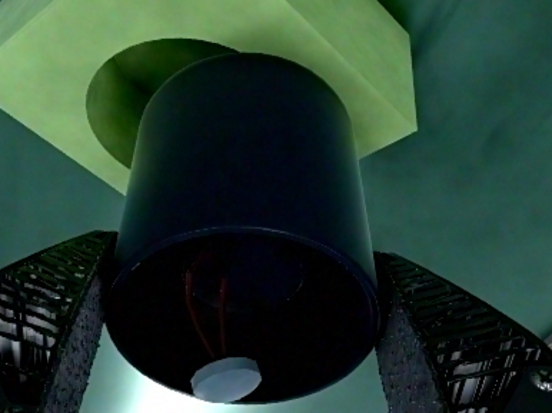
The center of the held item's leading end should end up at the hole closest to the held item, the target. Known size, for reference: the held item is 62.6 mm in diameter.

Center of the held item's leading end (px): x=245, y=139
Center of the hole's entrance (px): x=190, y=121
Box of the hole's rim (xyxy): [86, 37, 297, 190]
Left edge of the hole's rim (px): x=85, y=105
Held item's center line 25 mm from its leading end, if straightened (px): x=237, y=205
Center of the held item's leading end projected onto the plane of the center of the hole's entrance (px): x=246, y=127
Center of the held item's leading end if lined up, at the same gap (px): x=188, y=133
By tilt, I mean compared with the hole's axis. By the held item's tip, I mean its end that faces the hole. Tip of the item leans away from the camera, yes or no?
Yes
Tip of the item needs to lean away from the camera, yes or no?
No
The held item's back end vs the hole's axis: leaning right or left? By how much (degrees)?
Right, 3°
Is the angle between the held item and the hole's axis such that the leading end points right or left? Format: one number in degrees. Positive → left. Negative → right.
3
